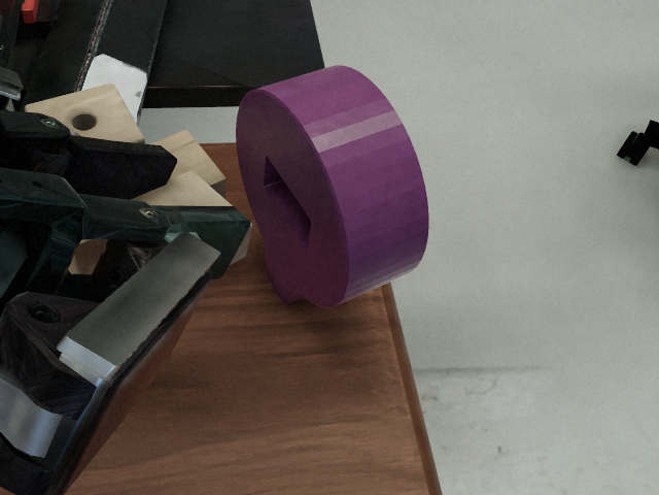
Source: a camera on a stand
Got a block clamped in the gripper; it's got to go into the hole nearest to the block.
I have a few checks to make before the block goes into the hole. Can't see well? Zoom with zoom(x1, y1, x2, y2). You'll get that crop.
zoom(170, 70, 420, 320)
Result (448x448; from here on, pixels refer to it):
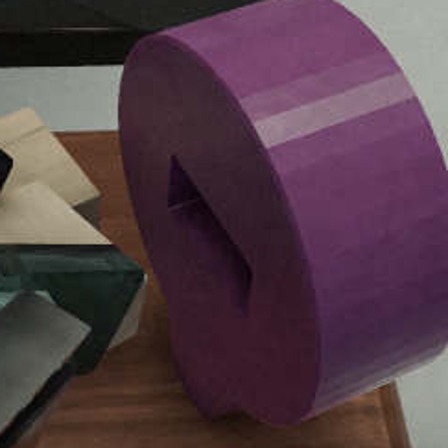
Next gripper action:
Tilt the block's rear end 6° toward the top of the picture and 17° to the far side, pivoting on its leading end. Roll it 4° clockwise, as seen from its rear end. Shift the block 4.5 mm toward the bottom of the picture and 6.7 mm to the far side. Then push it straight in.
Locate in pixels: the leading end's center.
(89,255)
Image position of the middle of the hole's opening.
(208,237)
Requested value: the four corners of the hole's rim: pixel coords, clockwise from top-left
(172,151), (253,271), (244,323), (167,207)
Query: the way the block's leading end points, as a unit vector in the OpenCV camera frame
[0.67, -0.41, 0.62]
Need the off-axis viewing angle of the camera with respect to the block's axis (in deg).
57
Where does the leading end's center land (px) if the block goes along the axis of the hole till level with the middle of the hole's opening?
(211,210)
